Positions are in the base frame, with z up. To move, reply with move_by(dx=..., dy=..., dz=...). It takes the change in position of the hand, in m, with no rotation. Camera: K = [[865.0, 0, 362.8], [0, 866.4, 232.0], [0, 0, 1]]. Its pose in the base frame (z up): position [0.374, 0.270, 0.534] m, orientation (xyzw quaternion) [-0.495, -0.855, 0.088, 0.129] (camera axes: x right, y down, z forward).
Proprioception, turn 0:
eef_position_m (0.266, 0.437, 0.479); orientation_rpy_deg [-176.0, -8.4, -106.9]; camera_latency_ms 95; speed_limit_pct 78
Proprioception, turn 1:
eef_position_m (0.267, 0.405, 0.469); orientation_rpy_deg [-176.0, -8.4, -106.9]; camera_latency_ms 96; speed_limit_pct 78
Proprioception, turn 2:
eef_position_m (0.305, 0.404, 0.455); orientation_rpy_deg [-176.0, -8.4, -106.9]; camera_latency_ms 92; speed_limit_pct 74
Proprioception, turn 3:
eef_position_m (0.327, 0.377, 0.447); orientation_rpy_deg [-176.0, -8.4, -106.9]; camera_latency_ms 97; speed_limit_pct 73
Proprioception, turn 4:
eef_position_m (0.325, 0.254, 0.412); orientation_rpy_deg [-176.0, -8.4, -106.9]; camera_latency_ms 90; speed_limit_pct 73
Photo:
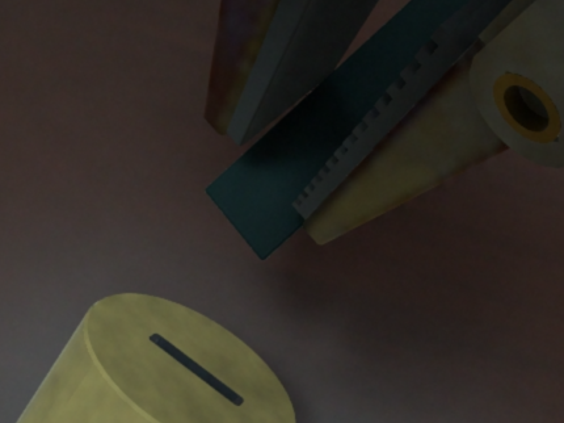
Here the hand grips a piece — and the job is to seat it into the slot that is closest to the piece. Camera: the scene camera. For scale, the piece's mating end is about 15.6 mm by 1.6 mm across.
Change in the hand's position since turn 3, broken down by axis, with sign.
(-0.002, -0.123, -0.035)

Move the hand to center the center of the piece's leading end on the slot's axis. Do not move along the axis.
move_by(dx=-0.001, dy=0.008, dz=-0.003)
